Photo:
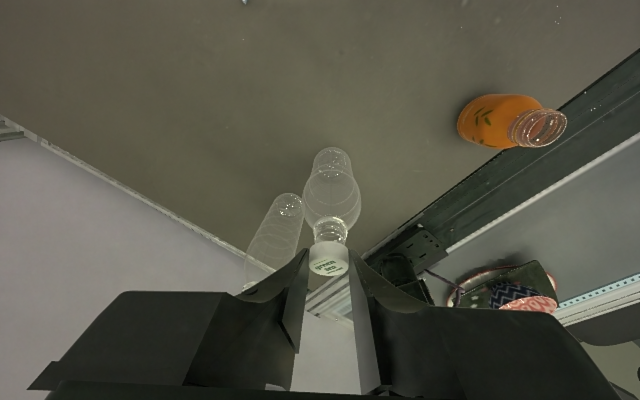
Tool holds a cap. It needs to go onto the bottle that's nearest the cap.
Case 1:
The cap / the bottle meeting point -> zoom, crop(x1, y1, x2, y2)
crop(300, 210, 400, 310)
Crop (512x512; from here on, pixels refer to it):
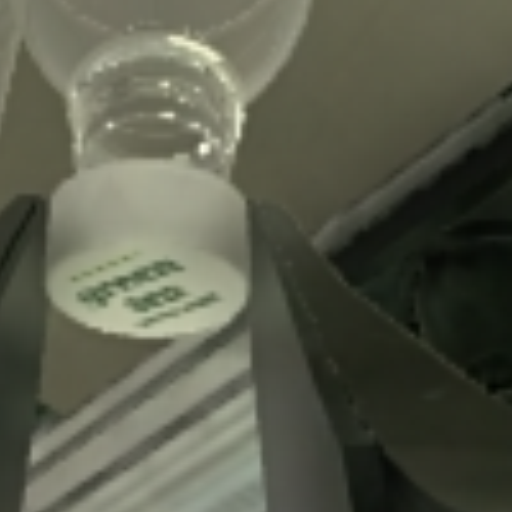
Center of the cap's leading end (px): [147, 215]
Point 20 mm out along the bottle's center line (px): [151, 265]
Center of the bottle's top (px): [153, 171]
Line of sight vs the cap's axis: 59°
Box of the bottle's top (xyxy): [79, 112, 229, 226]
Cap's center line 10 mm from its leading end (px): [146, 277]
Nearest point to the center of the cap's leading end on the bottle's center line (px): [152, 226]
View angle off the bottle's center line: 42°
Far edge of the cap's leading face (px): [146, 265]

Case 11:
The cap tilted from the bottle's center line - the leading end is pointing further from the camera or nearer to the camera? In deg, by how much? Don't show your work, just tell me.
Nearer, 15°
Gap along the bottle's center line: 12.3 mm
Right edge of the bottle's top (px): [230, 174]
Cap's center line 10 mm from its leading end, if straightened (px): [146, 266]
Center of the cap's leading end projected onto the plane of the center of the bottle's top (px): [149, 161]
